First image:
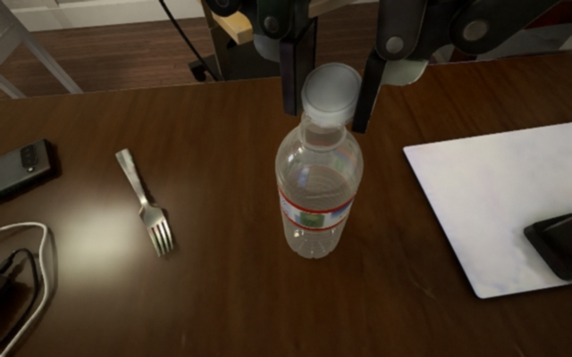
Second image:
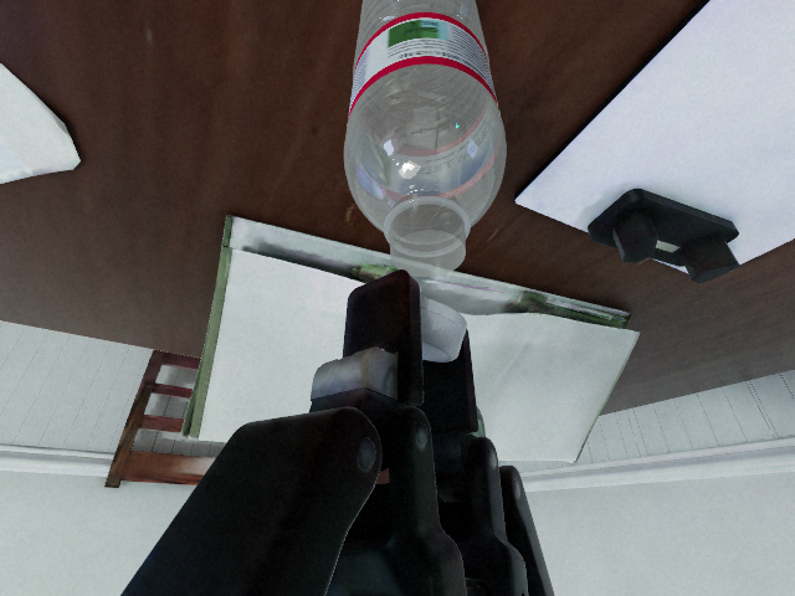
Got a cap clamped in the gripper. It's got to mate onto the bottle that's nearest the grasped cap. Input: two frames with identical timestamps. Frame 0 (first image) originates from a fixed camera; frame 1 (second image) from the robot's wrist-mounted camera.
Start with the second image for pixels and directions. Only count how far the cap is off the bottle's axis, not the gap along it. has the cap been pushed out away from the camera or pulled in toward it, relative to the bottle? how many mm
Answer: pushed out away from the camera, 7 mm

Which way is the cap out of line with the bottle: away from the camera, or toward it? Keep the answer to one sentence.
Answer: It is out of line away from the camera.

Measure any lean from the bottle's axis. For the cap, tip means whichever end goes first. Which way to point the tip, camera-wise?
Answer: Away from the camera.

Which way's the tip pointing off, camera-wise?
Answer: Toward the camera.

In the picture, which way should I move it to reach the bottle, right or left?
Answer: right

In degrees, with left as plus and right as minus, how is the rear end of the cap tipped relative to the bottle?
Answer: +17.5°

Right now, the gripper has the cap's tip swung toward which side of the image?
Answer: Right
